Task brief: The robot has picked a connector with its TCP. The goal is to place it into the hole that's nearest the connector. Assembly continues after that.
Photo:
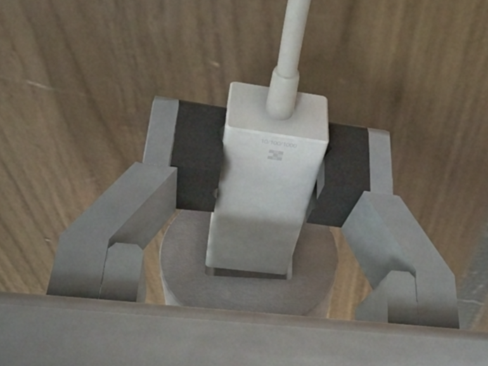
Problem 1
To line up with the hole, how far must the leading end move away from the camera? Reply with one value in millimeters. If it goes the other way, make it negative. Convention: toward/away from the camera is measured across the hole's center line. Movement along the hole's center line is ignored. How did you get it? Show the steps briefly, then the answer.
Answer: Leading end at [247, 246], hole at [250, 250]
Gap along the axis ≈ 2.4 mm
Pushed straight in, it lands at [247, 252]
Its miss has a component of 1.4 px closer to the camera
Scale that way ≈ 3.02 px/mm
Offset = 1.4 / 3.02 = 0.5 mm
Answer: 0.5
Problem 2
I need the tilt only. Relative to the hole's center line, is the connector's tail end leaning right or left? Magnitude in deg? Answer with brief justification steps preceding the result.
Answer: Leading end at [247, 246]
50 mm back along its center line: [277, 105]
If it were straight, that would be at [252, 96]
The difference has a component of 25.6 px right
At about 5.06 px/mm, that's 25.6 / 5.06 = 5.1 mm
Its tail end leans asin(5.1 / 50) = 6° that way, so its leading end points left
Answer: 6 degrees right
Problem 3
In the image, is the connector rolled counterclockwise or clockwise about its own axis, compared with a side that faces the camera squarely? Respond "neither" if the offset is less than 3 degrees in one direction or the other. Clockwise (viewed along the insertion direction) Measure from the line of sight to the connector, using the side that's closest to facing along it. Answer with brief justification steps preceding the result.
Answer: Across its leading end, its midline runs from [207, 242] to [287, 251]
Square to the camera, that would run from [208, 238] to [286, 254]
So it's rolled about 7° counterclockwise
Answer: Counterclockwise
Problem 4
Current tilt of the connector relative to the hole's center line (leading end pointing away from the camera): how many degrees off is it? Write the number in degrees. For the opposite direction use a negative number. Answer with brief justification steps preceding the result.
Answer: Leading end at [247, 246]
50 mm back along its center line: [277, 105]
If it were straight, that would be at [252, 96]
The difference has a component of 7.0 px closer to the camera
At about 3.25 px/mm, that's 7.0 / 3.25 = 2.2 mm
Its tail end leans asin(2.2 / 50) = 3° that way, so its leading end points farther from the camera
Answer: 3
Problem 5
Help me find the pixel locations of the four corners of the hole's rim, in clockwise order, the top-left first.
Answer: [211, 223], [292, 228], [291, 280], [204, 275]
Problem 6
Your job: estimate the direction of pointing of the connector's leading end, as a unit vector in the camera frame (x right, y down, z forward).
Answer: [-0.21, 0.59, 0.78]
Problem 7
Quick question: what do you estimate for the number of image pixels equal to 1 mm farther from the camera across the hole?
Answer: 3.0
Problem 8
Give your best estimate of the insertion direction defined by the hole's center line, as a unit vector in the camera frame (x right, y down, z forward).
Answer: [-0.11, 0.63, 0.77]
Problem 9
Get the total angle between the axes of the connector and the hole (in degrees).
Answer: 6
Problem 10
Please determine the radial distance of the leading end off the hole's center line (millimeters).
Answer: 0.8
